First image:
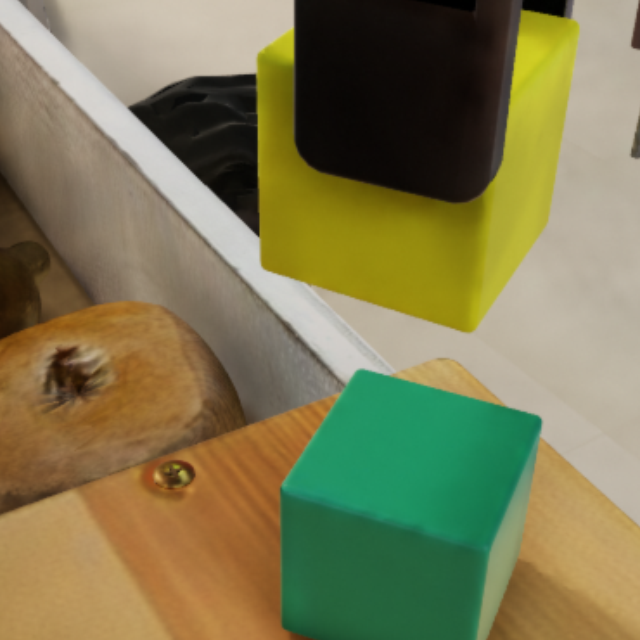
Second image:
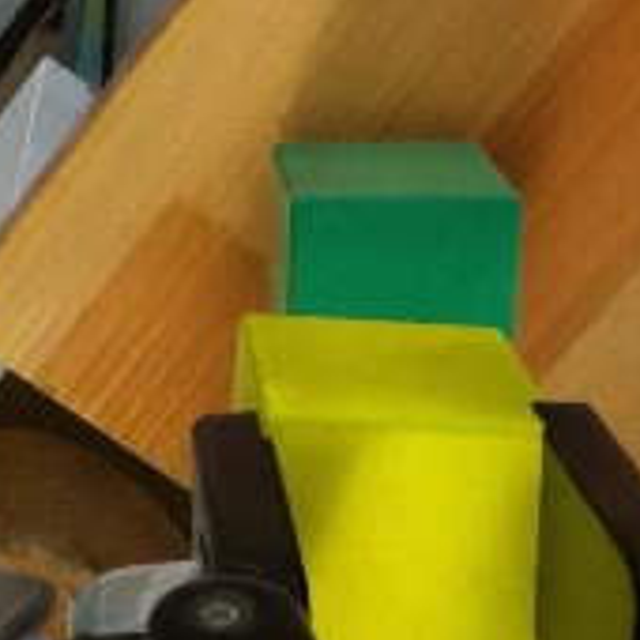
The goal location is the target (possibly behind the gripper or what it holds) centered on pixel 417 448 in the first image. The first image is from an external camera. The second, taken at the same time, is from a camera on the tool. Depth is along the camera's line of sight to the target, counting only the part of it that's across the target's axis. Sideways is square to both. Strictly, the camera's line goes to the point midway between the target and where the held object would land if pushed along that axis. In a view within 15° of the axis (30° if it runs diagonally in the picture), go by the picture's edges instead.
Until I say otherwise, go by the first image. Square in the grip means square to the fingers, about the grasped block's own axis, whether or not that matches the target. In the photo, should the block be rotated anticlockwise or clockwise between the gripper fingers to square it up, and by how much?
It should be rotated 5.1° anticlockwise between the fingers.
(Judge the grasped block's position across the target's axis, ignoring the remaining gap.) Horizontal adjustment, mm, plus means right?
3.3 mm
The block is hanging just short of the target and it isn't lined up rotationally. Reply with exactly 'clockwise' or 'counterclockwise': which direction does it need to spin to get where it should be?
counterclockwise
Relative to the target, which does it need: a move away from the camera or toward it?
toward
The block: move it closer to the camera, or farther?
Closer
